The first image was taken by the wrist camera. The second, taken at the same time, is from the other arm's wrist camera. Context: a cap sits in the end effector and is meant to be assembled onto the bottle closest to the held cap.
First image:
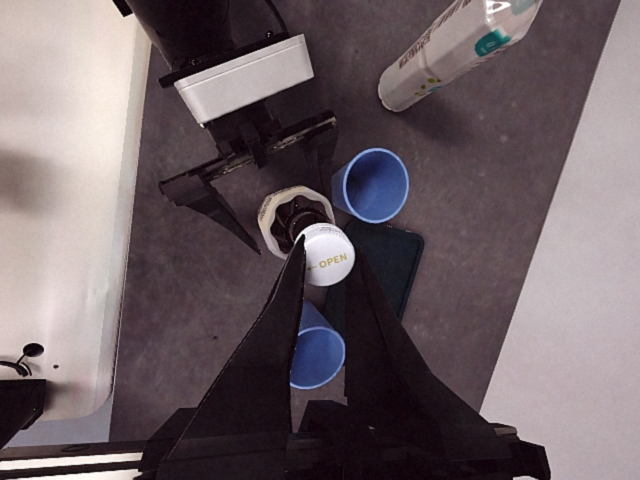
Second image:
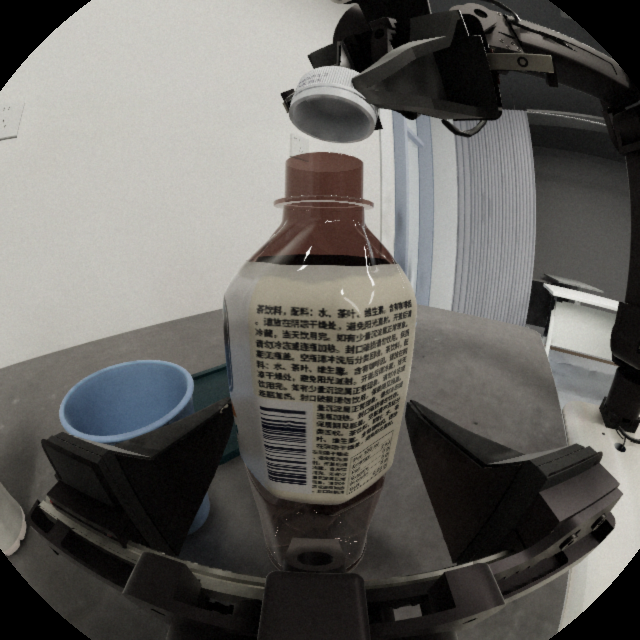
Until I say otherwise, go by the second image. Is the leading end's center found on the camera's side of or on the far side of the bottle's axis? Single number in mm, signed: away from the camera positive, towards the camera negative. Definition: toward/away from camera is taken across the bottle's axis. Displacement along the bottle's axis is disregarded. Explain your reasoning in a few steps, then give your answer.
The second image: leading end at [331, 121], bottle at [324, 163]
The first image: leading end at [320, 248], bottle at [312, 233]
Let g be the gap along the axis, d the offset away from the second image's camera, and s the offset to the right in the second image
s ≈ 1.9 mm
In the second image it looks 15.4 mm out along the axis: 0.96 g - 0.28 d = 15.4
In the first image it looks 8.5 mm out along the axis: 0.28 g + 0.81 d - 0.51 s = 8.5
Solving: g = 17.7 mm, d = 5.6 mm
Answer: +5.6
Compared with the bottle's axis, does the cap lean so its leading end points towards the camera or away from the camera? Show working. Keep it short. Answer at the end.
Leading end at [331, 121]
10 mm back along its center line: [336, 101]
If it were straight, that would be at [331, 98]
The difference has a component of 2.3 px away from the camera
At about 1.26 px/mm, that's 2.3 / 1.26 = 1.8 mm
Its back end leans asin(1.8 / 10) = 10° that way, so its leading end points towards the camera
Answer: towards
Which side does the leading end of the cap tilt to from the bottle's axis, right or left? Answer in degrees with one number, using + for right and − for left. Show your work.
Leading end at [331, 121]
10 mm back along its center line: [336, 101]
If it were straight, that would be at [331, 98]
The difference has a component of 5.1 px right
At about 2.85 px/mm, that's 5.1 / 2.85 = 1.8 mm
Its back end leans asin(1.8 / 10) = 10° that way, so its leading end points left
Answer: -10
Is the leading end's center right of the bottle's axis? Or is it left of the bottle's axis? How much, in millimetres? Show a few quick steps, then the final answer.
Leading end at [331, 121], bottle at [324, 163]
Gap along the axis ≈ 17.6 mm
Pushed straight on, it lands at [330, 167]
Its miss has a component of 6.0 px right
Scale that way ≈ 3.1 px/mm
Offset = 6.0 / 3.1 = 1.9 mm
Answer: 1.9 mm right
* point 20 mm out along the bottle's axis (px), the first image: [321, 238]
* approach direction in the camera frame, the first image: [-0.27, -0.18, 0.95]
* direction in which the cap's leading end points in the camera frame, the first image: [-0.18, -0.41, 0.89]
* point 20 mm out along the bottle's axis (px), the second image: [325, 109]
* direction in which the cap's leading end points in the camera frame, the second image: [-0.20, 0.97, 0.11]
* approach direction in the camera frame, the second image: [-0.02, 0.96, 0.29]
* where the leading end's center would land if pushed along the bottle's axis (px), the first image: [313, 242]
